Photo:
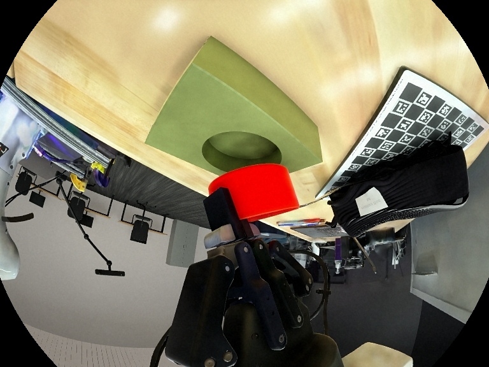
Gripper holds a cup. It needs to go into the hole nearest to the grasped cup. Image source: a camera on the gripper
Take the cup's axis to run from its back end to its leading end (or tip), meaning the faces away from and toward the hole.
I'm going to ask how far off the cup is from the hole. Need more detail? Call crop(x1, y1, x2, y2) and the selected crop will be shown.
crop(170, 60, 340, 230)
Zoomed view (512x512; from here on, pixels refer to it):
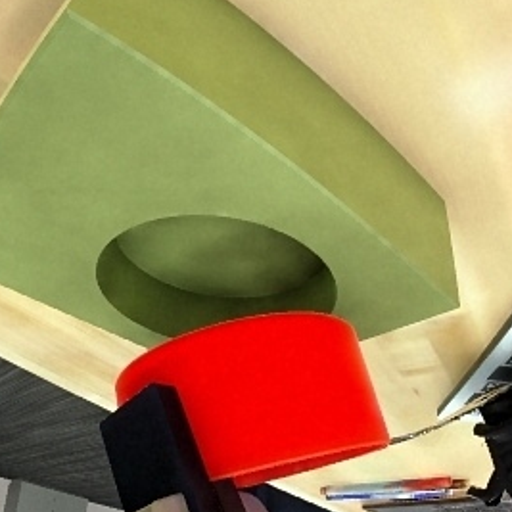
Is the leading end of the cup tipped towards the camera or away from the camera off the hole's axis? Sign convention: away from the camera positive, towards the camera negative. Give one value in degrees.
-8
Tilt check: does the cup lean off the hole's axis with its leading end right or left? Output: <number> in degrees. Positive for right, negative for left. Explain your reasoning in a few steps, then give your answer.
Leading end at (234, 358)
30 mm back along its center line: (258, 459)
If it were straight, that would be at (223, 459)
The difference has a component of 35.5 px right
At about 3.64 px/mm, that's 35.5 / 3.64 = 9.8 mm
Its back end leans asin(9.8 / 30) = 19° that way, so its leading end points left
Answer: -19
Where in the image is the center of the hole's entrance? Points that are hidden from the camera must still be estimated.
(214, 293)
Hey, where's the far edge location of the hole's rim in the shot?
(211, 346)
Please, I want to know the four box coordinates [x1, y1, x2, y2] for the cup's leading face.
[116, 308, 350, 395]
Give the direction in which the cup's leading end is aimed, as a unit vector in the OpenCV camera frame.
[-0.22, -0.94, 0.25]
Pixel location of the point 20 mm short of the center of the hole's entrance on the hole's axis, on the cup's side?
(207, 352)
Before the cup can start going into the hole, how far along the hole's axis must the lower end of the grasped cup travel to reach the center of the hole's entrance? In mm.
19.7 mm
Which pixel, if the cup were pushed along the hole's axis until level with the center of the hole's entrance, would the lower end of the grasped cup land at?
(240, 300)
